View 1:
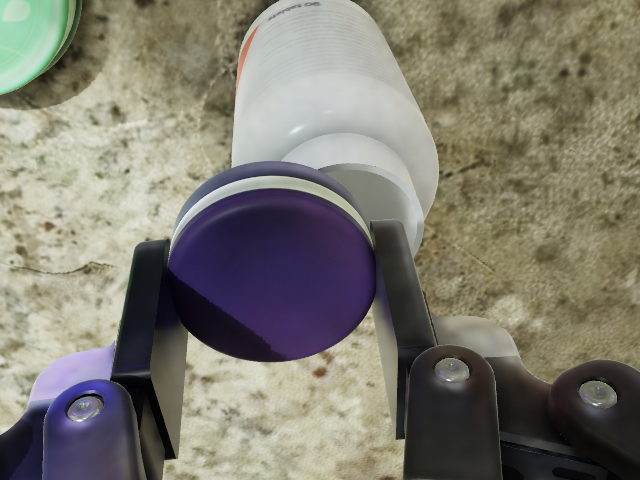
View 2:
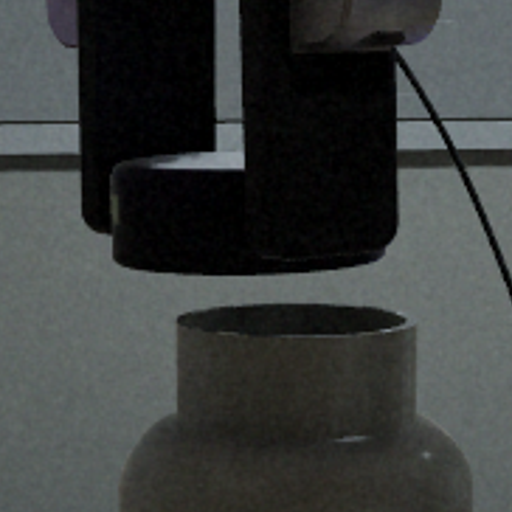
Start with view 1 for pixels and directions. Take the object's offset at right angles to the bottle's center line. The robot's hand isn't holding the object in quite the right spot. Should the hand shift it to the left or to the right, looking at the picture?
It should shift it to the right.
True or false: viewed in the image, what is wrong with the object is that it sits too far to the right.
False
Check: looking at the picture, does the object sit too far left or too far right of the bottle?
Too far left
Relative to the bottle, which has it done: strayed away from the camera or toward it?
toward
